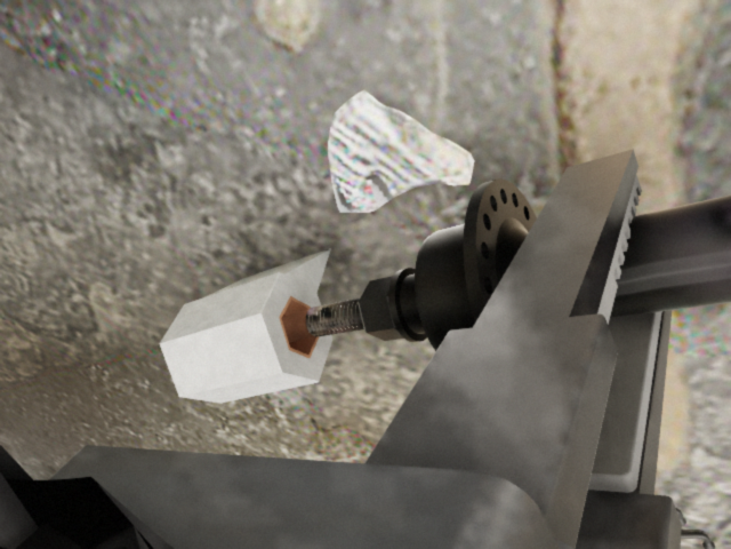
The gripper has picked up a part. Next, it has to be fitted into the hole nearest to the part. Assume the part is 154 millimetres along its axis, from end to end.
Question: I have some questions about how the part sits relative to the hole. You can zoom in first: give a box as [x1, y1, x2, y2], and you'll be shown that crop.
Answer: [230, 120, 540, 430]
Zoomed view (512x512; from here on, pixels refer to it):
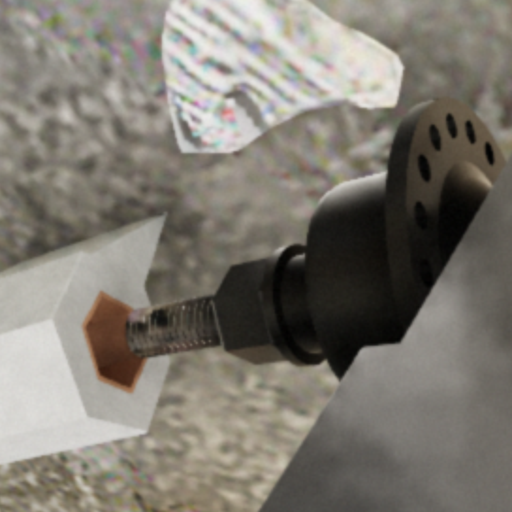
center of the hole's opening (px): (116, 342)
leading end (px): (137, 334)
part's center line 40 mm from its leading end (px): (371, 292)
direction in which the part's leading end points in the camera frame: [-0.80, 0.18, 0.57]
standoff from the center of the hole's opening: 6.4 mm
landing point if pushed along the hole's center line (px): (104, 343)
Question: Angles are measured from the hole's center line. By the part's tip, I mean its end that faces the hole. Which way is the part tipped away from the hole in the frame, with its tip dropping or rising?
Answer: rising
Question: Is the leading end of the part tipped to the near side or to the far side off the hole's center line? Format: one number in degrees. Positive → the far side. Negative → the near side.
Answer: +7
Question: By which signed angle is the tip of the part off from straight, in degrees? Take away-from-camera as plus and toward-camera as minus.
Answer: +7°
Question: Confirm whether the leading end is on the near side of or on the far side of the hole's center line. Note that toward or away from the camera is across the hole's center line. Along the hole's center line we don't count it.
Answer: near side
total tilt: 8°
